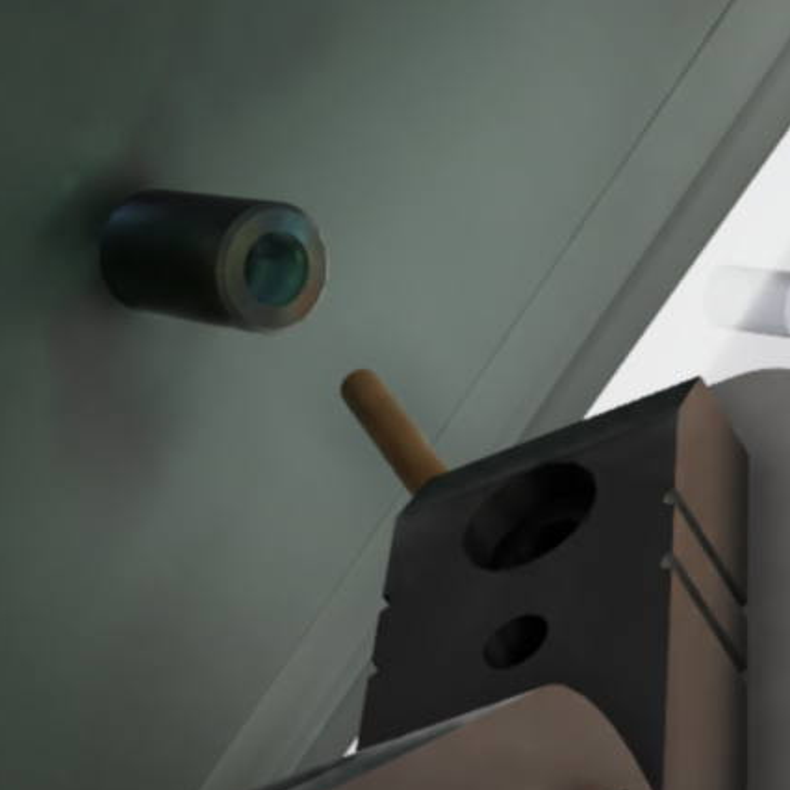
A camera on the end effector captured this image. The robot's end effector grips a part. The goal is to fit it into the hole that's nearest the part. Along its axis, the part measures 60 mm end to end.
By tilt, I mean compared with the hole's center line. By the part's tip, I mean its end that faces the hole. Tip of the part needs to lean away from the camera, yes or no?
No
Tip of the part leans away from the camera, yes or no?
Yes
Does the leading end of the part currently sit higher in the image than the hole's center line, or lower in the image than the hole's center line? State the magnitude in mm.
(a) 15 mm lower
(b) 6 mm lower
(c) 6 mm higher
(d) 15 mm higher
b
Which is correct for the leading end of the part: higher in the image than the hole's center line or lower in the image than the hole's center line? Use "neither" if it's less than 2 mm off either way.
Lower
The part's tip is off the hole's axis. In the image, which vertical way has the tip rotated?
Up
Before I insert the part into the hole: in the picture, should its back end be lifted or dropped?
Lifted
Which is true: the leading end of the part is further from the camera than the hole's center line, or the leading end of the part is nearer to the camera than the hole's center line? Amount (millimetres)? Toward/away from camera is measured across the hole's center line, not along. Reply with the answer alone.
Further, 4 mm
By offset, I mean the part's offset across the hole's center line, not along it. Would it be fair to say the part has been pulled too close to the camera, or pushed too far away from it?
pushed
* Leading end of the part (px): (359, 386)
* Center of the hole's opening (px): (276, 268)
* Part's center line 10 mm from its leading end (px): (410, 456)
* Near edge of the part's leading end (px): (340, 382)
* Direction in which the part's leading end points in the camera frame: [-0.36, -0.35, 0.86]
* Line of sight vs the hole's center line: 34 degrees
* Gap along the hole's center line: 4 mm
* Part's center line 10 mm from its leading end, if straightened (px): (461, 406)
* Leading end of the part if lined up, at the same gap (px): (316, 274)
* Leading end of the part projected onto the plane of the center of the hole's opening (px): (319, 379)
